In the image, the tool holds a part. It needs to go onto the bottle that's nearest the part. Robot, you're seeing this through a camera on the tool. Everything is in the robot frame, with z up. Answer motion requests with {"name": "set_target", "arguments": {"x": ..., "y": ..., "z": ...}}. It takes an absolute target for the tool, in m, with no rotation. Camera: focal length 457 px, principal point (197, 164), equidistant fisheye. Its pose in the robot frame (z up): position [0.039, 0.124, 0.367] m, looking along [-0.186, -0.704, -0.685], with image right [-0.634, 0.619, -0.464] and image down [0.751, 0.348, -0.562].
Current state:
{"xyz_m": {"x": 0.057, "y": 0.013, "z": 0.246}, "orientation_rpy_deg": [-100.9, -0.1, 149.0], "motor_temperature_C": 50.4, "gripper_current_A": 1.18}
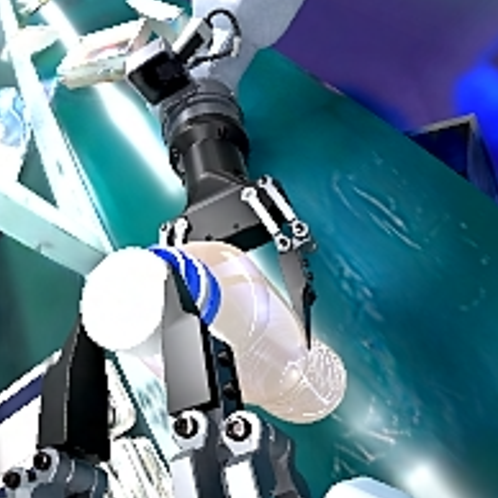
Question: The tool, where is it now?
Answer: {"x": 0.057, "y": 0.013, "z": 0.246}

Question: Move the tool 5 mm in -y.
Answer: {"name": "set_target", "arguments": {"x": 0.057, "y": 0.008, "z": 0.246}}

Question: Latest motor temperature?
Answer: 50.4 C
